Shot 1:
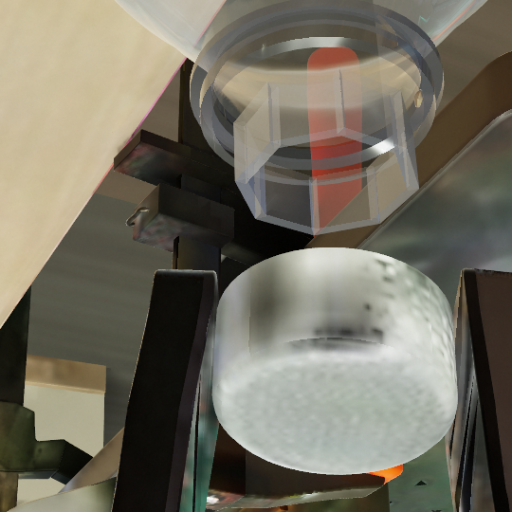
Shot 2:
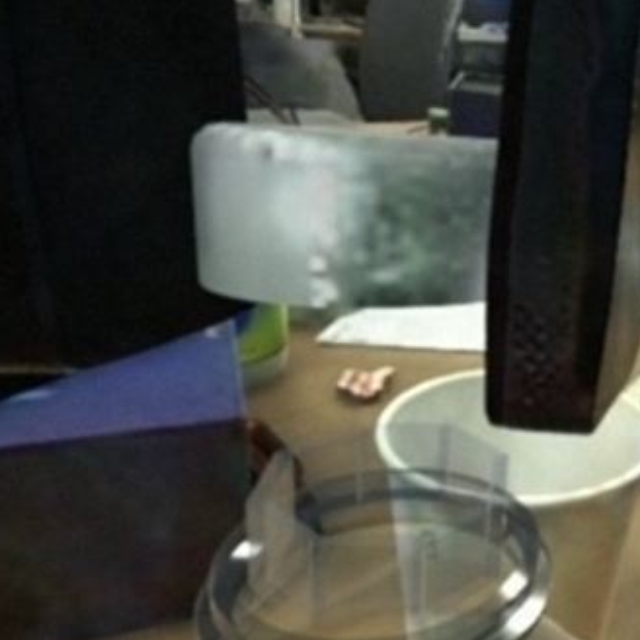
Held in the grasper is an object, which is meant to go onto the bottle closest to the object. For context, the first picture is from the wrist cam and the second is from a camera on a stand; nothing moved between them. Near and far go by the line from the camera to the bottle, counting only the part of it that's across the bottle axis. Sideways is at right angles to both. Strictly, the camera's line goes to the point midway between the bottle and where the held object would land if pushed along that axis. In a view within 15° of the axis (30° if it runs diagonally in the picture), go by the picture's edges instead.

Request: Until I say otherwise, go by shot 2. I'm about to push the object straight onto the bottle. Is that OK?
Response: No. Tilt the object's rear end 9° to the near side, pivoting on its leading end. Then push it straight on.
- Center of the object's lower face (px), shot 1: [334, 325]
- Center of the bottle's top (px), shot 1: [327, 184]
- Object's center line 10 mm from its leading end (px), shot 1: [333, 403]
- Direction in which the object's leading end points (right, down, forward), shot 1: [0.03, -0.82, 0.58]
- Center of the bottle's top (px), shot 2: [388, 476]
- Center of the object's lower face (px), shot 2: [388, 276]
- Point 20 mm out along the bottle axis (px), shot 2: [392, 257]
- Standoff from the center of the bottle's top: 18.4 mm
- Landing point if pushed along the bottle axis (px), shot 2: [384, 476]
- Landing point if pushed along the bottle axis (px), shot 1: [325, 185]
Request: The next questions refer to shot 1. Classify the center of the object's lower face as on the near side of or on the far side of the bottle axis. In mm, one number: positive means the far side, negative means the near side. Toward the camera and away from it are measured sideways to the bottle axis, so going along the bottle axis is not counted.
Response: 0.1
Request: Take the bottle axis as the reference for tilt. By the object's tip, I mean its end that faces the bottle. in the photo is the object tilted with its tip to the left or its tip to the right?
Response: right
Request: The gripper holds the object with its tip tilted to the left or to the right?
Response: The tip is tilted to the right.
